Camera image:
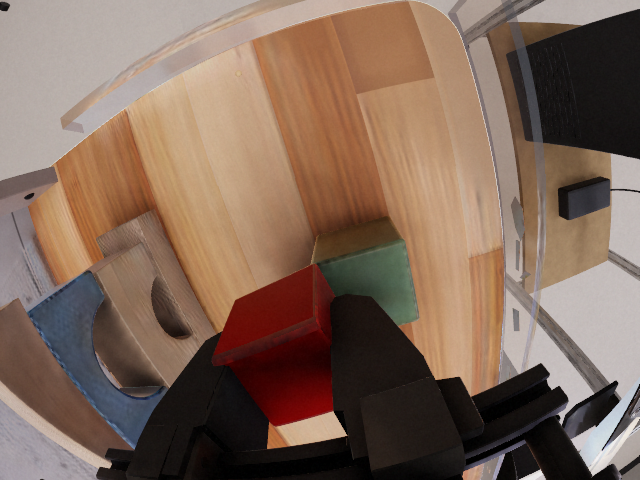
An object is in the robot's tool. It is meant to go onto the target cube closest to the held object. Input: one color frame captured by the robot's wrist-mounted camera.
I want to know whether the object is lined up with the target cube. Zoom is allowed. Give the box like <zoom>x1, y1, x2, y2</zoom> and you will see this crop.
<zoom>180, 110, 540, 470</zoom>
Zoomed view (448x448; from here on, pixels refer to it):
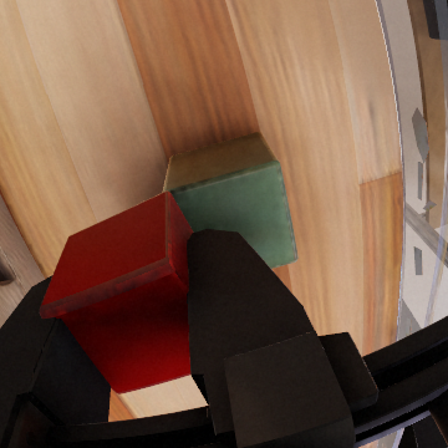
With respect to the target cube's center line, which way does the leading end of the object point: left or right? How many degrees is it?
Left, 4°
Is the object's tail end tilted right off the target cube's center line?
Yes
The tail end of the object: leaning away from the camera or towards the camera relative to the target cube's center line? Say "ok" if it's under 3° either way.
ok
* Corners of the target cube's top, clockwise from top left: (159, 193), (280, 160), (300, 263), (194, 289)
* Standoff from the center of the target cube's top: 3 mm
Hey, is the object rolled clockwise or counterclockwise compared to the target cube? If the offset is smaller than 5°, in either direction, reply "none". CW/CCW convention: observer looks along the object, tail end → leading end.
Counterclockwise
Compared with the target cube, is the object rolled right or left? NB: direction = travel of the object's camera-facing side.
Left
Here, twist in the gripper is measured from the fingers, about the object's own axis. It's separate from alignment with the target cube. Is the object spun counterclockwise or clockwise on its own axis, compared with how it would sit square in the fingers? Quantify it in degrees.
Counterclockwise, 8°
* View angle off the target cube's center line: 31°
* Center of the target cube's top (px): (234, 231)
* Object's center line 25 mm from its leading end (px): (140, 328)
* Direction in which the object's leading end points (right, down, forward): [-0.01, -0.35, 0.94]
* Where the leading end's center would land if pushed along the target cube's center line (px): (147, 252)
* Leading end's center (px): (146, 257)
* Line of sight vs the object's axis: 35°
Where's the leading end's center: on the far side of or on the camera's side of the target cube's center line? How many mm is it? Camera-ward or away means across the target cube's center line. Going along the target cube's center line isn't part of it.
Far side, 7 mm
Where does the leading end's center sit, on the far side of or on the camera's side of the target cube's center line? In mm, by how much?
Far side, 7 mm
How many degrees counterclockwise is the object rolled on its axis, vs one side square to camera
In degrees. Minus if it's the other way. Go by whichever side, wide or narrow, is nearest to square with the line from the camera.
33
